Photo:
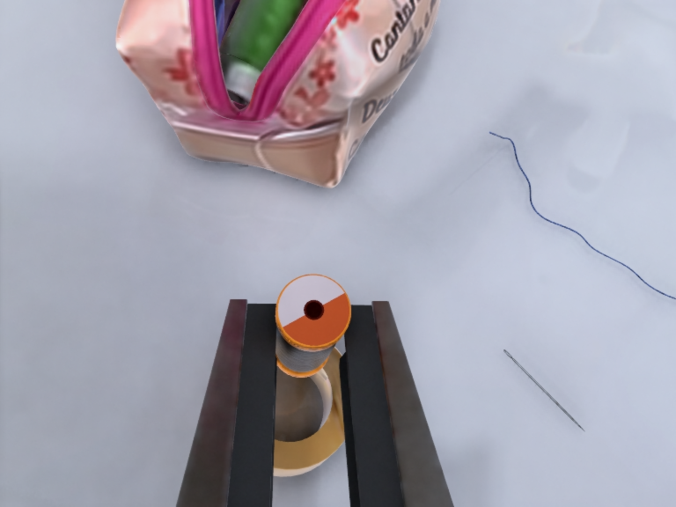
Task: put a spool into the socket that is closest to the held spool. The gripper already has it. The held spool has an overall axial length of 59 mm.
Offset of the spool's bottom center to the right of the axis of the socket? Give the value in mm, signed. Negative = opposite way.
2.6

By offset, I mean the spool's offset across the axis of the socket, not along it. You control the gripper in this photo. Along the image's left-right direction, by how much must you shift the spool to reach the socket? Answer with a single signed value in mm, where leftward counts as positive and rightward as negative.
+2.6 mm
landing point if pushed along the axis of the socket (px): [297, 356]

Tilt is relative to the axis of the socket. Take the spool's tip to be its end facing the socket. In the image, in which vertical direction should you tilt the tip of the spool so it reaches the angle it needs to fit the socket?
Down
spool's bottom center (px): [300, 348]

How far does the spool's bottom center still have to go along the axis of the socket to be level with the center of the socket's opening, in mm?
Hard to tell when looking along the axis: probably 0 to 13 mm. A side view would help.

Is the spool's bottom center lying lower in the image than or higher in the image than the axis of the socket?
higher

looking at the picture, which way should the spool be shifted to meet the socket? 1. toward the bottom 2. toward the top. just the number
1
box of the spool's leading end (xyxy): [272, 320, 329, 377]
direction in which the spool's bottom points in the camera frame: [-0.10, 0.28, 0.96]
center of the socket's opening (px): [288, 395]
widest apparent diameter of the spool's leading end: 57 px
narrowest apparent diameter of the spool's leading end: 57 px

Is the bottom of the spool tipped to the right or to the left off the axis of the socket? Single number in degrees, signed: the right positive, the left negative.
3
